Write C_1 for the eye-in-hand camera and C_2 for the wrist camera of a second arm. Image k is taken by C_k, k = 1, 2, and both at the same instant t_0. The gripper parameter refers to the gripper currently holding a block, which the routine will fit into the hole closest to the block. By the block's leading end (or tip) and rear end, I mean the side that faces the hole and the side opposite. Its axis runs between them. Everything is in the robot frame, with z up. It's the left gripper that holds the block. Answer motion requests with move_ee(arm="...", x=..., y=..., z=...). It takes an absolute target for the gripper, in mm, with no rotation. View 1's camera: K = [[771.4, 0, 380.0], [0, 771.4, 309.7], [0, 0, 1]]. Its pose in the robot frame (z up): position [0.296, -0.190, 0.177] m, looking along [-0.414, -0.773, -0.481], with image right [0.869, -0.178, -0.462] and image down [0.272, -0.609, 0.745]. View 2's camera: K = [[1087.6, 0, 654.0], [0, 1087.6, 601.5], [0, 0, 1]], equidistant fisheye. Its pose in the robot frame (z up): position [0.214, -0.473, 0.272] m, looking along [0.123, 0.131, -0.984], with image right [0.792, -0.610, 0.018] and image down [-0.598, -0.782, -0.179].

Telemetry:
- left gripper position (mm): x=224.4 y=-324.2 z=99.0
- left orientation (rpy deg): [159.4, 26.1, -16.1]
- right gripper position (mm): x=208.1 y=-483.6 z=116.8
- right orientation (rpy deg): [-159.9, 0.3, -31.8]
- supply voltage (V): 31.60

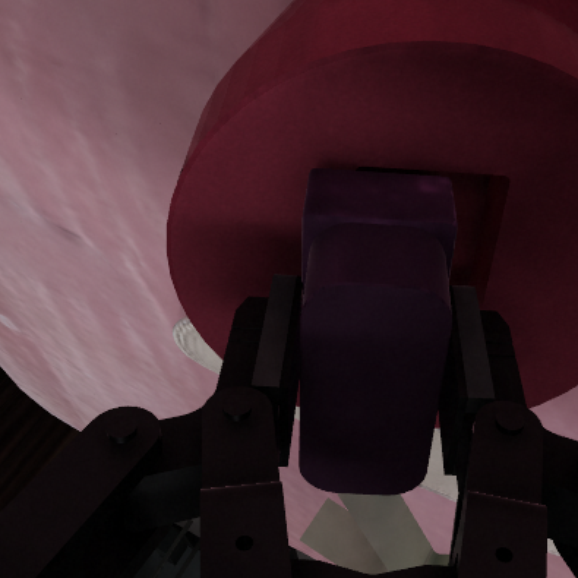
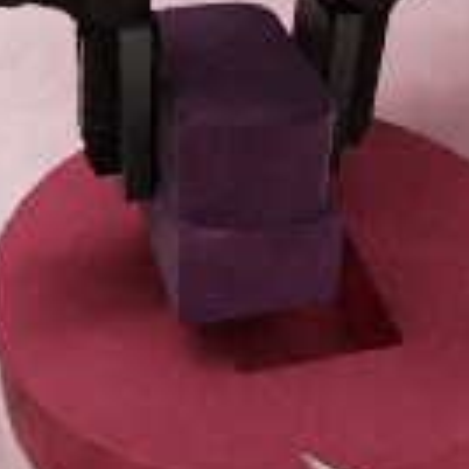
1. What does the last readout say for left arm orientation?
[159.4, 26.1, -16.1]

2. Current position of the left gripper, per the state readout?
x=224.4 y=-324.2 z=99.0

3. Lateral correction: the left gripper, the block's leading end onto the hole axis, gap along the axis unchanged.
move_ee(arm="left", x=234.3, y=-330.2, z=94.5)
